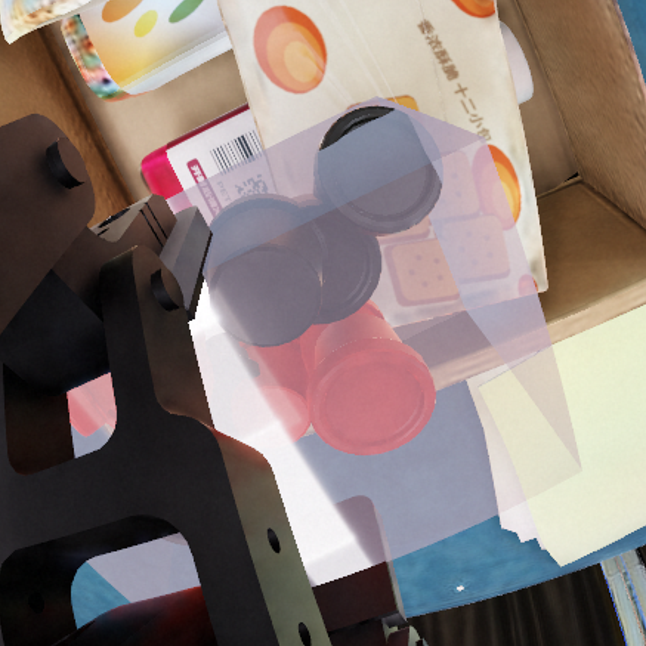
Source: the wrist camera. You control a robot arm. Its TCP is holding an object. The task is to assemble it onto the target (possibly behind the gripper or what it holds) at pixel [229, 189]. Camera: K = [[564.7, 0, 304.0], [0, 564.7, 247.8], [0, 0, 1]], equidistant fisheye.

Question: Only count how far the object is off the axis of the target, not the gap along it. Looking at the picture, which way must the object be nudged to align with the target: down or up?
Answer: Up

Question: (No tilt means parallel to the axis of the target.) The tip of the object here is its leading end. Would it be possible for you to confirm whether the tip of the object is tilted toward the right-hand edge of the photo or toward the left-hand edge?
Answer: It is tilted toward the left-hand edge.

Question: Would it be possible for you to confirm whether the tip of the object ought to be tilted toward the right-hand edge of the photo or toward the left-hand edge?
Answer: It ought to be tilted toward the right-hand edge.

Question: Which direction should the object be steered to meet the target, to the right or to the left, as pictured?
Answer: It should be steered to the left.

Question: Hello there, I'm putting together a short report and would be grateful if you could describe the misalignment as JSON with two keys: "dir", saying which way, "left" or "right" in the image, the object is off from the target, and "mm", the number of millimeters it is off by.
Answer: {"dir": "right", "mm": 31.6}

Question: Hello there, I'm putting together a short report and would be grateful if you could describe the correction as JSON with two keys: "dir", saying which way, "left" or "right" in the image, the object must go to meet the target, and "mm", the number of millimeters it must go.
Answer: {"dir": "left", "mm": 31.6}
